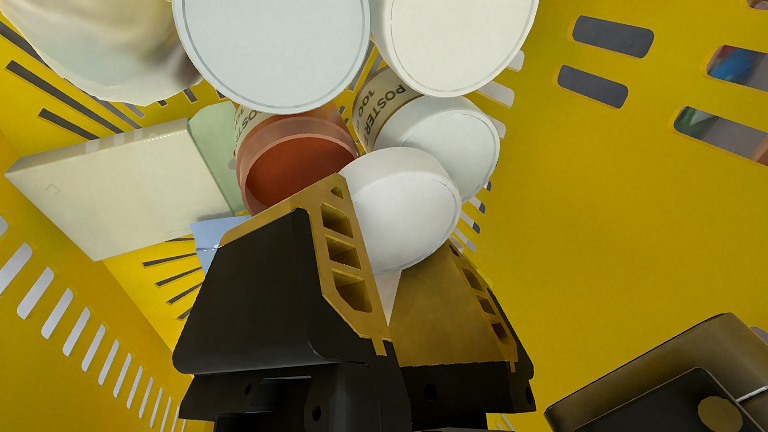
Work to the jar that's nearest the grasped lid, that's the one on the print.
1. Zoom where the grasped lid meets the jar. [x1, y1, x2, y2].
[180, 0, 610, 430]
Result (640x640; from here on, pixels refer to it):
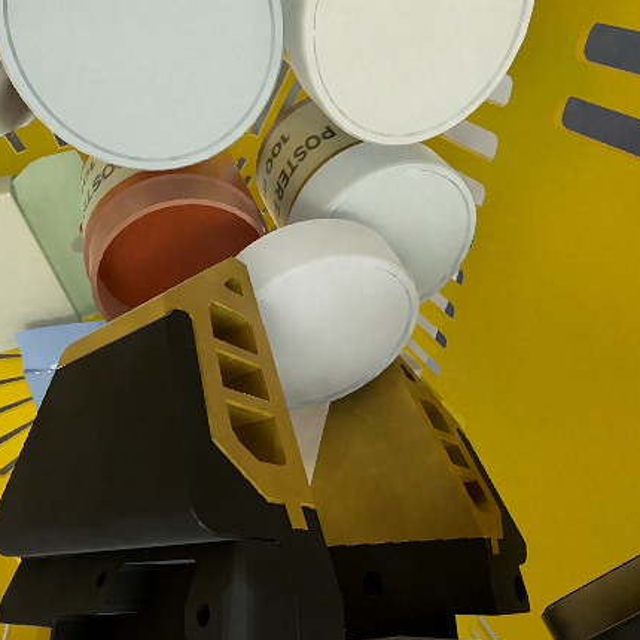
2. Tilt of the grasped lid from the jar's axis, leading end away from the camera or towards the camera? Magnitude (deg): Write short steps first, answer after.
Leading end at (303, 304)
10 mm back along its center line: (316, 329)
If it were straight, that would be at (315, 328)
The difference has a component of 1.6 px away from the camera
At about 2.7 px/mm, that's 1.6 / 2.7 = 0.6 mm
Its back end leans asin(0.6 / 10) = 3° that way, so its leading end points towards the camera
Final answer: 3° towards
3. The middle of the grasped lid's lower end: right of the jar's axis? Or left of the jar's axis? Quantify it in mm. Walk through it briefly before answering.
Leading end at (303, 304), jar at (188, 281)
Gap along the axis ≈ 11.5 mm
Pushed straight on, it lands at (290, 279)
Its miss has a component of 95.9 px right
Scale that way ≈ 3.65 px/mm
Offset = 95.9 / 3.65 = 26.3 mm
Final answer: 26.3 mm right
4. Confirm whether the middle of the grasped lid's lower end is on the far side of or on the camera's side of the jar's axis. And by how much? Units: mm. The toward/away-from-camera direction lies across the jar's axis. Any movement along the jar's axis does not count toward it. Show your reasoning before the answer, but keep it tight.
Leading end at (303, 304), jar at (188, 281)
Gap along the axis ≈ 11.5 mm
Pushed straight on, it lands at (290, 279)
Its miss has a component of 34.8 px away from the camera
Scale that way ≈ 2.86 px/mm
Offset = 34.8 / 2.86 = 12.2 mm
Final answer: 12.2 mm to the far side
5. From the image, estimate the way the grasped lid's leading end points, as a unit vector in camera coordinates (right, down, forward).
[-0.33, -0.67, 0.66]
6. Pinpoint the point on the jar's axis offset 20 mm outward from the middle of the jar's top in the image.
(201, 330)
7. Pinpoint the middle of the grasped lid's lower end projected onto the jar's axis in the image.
(195, 308)
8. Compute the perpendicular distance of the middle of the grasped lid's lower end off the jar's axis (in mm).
29.0
